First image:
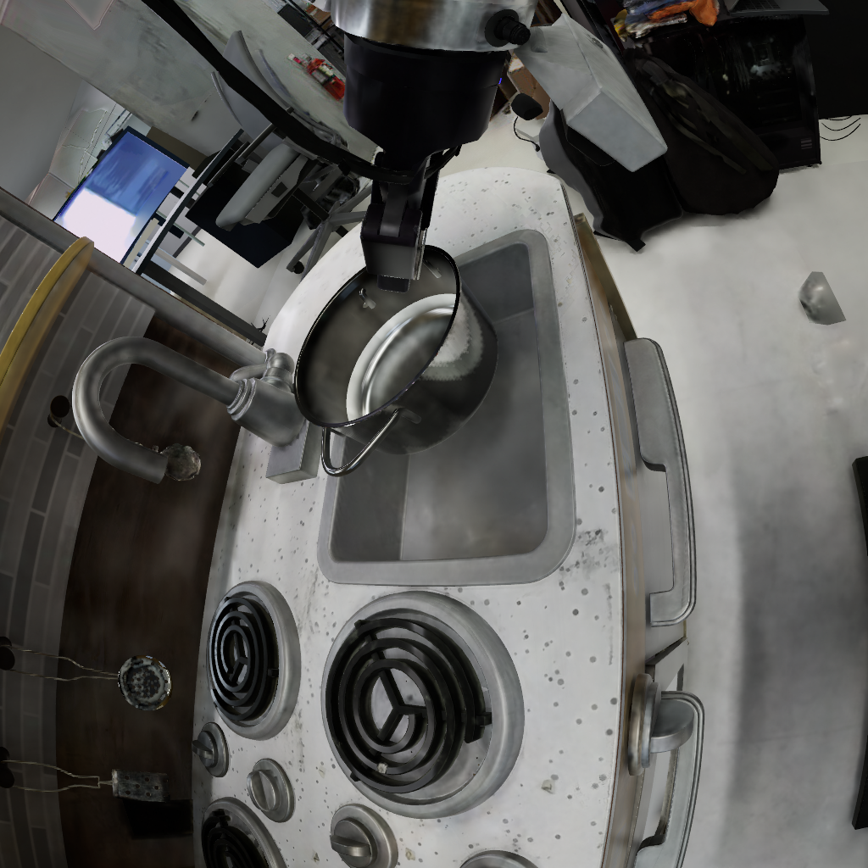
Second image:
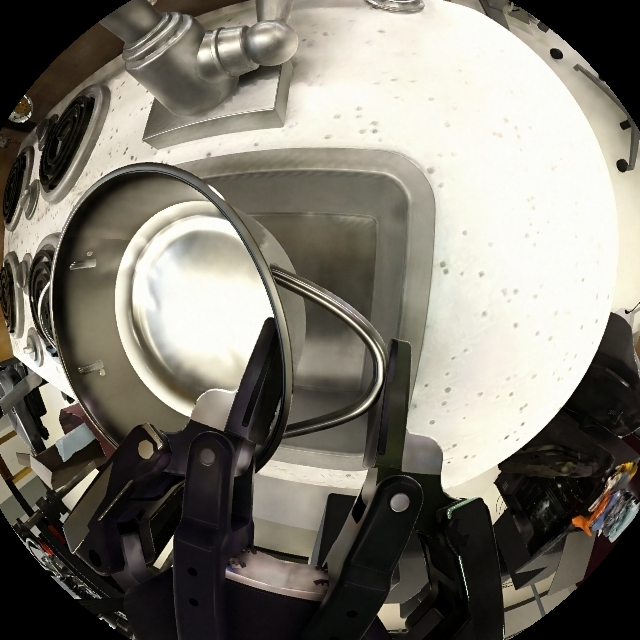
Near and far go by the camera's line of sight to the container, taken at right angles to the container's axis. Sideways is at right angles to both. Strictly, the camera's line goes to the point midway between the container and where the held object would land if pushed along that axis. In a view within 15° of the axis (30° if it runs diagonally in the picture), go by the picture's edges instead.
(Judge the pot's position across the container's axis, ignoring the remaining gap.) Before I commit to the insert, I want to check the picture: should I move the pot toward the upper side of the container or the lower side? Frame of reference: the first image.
Move it toward the lower side in the picture.
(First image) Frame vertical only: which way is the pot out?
Toward the top
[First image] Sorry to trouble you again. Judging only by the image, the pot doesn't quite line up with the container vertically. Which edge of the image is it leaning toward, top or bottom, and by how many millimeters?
Top, 5.3 mm
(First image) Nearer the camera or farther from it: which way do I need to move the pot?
Nearer the camera.
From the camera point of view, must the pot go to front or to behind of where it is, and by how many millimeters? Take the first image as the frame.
To front, 7.4 mm
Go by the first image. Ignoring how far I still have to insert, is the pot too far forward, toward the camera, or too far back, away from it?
It's too far back.
